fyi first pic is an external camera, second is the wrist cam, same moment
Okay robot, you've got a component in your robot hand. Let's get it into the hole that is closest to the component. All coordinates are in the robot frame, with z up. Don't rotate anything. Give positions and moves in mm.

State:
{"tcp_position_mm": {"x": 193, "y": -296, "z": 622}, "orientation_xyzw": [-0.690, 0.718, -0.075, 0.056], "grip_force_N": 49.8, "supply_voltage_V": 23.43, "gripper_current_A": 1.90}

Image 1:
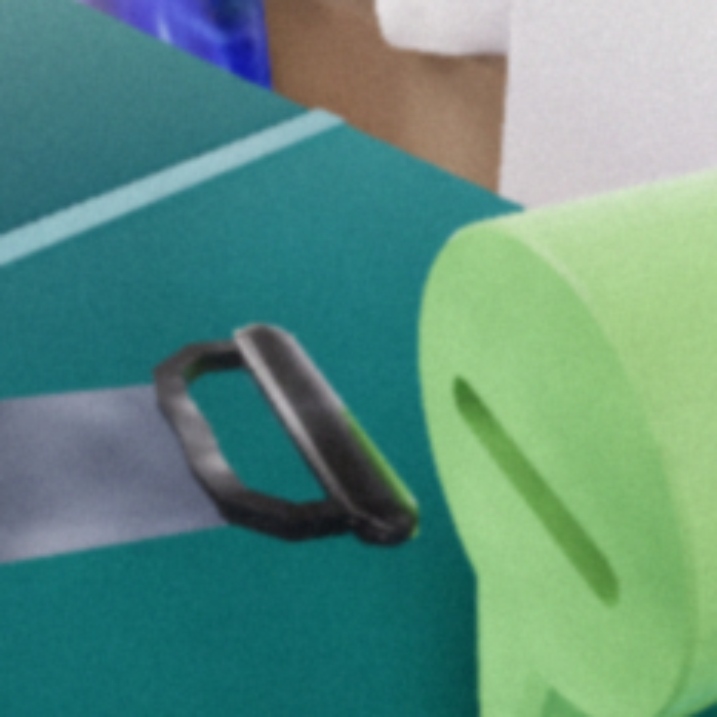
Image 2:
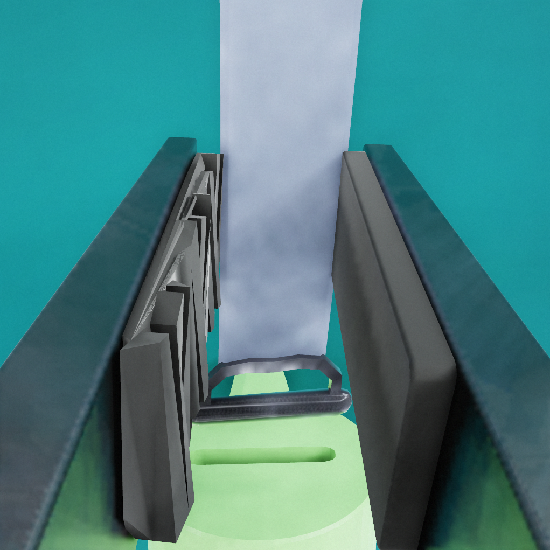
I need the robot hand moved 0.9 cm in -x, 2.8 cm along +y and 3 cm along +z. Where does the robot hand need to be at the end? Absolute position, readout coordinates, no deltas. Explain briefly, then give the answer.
Now at {"x": 193, "y": -296, "z": 622}
Move by {"x": -9, "y": 28, "z": 30}
x: 193 - 9 = 184
y: -296 + 28 = -268
z: 622 + 30 = 652
Final answer: {"x": 184, "y": -268, "z": 652}
